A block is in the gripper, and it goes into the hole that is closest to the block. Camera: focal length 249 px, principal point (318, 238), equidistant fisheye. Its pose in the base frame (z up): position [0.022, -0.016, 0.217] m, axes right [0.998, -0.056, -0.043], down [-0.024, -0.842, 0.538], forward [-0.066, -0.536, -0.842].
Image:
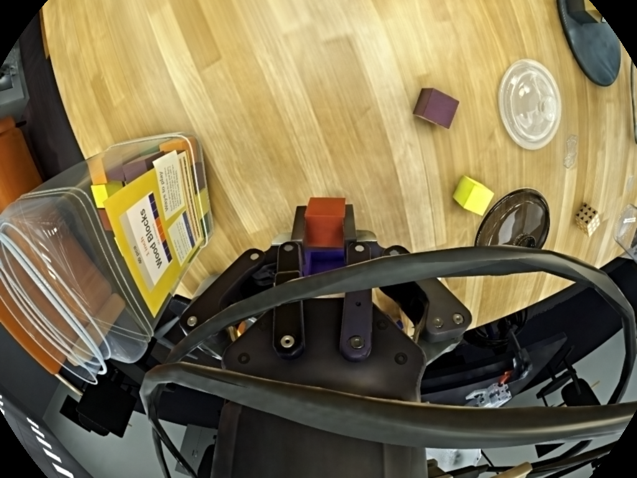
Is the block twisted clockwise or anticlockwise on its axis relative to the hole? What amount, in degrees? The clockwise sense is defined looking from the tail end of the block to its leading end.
clockwise, 5 deg
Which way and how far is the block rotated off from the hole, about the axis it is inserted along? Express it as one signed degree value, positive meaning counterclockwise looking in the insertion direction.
-5°
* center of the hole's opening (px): (328, 262)
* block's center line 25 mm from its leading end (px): (326, 206)
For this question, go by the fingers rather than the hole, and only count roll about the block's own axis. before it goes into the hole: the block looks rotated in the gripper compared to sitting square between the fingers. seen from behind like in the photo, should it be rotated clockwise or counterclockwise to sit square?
counterclockwise
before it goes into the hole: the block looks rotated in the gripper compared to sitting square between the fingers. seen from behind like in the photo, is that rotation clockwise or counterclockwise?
clockwise
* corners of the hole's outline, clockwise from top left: (310, 252), (346, 251), (348, 274), (308, 275)
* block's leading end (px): (327, 236)
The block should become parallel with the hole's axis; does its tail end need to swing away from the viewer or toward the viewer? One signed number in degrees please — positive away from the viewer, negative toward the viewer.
4
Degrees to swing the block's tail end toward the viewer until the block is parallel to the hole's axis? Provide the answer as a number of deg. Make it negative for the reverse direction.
-4
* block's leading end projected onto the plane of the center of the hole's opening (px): (328, 264)
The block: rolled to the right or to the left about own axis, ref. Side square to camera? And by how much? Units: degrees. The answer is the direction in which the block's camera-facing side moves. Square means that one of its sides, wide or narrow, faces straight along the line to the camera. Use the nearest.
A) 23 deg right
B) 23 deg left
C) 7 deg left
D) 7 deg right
C
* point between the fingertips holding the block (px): (325, 218)
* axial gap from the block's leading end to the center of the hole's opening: 26.1 mm
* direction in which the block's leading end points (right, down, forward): [0.05, 0.80, 0.60]
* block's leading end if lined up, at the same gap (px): (327, 234)
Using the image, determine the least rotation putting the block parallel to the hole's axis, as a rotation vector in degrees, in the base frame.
[-4, 0, 0]
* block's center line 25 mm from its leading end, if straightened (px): (325, 204)
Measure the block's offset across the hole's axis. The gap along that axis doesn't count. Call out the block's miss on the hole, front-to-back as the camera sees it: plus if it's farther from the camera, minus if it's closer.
-2.6 mm
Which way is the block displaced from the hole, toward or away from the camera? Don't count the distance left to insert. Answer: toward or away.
toward
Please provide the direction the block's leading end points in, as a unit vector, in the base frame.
[-0.01, -1.00, -0.07]
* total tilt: 4 deg
